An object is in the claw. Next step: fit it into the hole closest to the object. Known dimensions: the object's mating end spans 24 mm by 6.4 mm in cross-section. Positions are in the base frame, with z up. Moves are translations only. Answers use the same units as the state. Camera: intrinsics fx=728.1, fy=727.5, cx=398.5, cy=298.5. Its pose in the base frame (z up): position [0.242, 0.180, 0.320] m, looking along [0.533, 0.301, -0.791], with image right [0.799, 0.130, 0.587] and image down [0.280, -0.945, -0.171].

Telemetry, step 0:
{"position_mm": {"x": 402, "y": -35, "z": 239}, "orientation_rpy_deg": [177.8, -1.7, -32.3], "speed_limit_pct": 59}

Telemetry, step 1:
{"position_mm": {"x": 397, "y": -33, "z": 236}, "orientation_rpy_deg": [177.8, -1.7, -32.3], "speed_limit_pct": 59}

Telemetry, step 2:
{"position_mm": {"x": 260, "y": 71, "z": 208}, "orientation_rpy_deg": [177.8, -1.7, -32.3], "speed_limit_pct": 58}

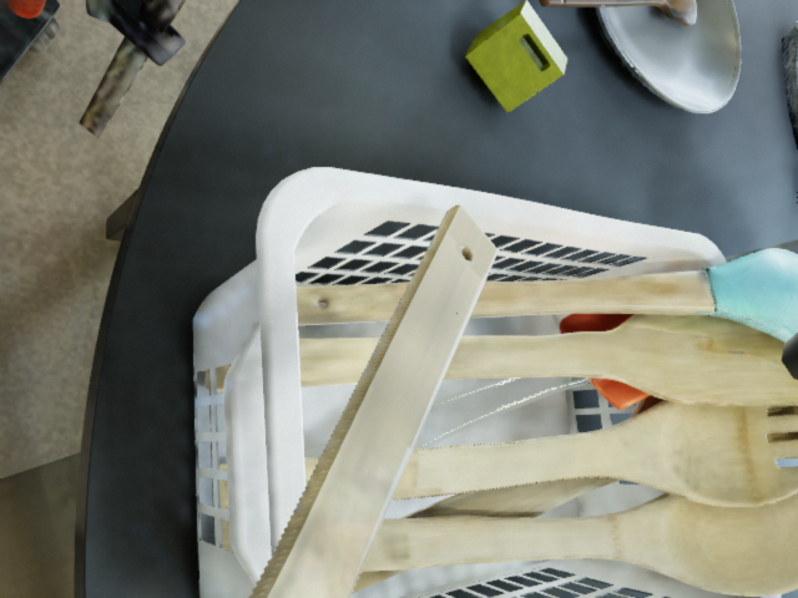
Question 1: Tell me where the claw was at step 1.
{"x": 397, "y": -33, "z": 236}
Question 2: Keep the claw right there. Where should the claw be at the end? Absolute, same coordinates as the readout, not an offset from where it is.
{"x": 260, "y": 71, "z": 208}
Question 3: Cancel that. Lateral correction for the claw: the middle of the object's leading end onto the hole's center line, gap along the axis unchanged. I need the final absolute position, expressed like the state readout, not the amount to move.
{"x": 261, "y": 69, "z": 206}
